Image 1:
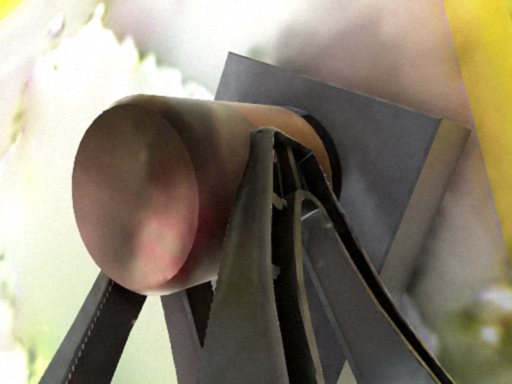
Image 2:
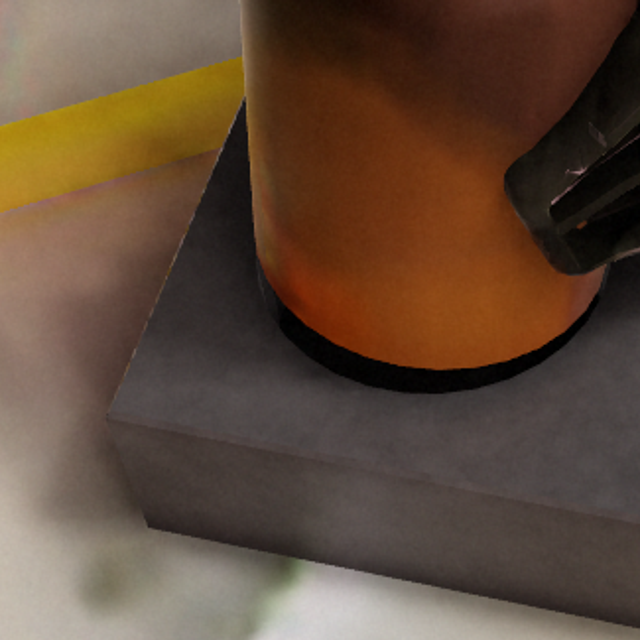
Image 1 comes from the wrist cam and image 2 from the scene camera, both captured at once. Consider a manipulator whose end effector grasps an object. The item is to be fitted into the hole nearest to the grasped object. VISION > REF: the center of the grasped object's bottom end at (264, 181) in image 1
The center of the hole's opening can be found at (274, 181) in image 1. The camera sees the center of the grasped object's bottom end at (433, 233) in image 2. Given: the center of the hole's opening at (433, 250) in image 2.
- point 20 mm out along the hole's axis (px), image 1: (215, 177)
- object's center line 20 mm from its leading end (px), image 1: (206, 188)
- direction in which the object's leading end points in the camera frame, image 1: [0.58, -0.08, 0.81]
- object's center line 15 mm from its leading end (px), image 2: (439, 109)
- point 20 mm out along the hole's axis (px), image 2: (417, 93)
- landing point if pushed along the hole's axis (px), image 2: (435, 254)
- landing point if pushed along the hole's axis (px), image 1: (272, 182)
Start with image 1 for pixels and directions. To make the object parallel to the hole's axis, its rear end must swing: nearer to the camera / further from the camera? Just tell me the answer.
further
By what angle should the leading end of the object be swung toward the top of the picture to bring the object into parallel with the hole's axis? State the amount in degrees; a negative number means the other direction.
-6.3
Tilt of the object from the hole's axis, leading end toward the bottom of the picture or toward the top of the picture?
up
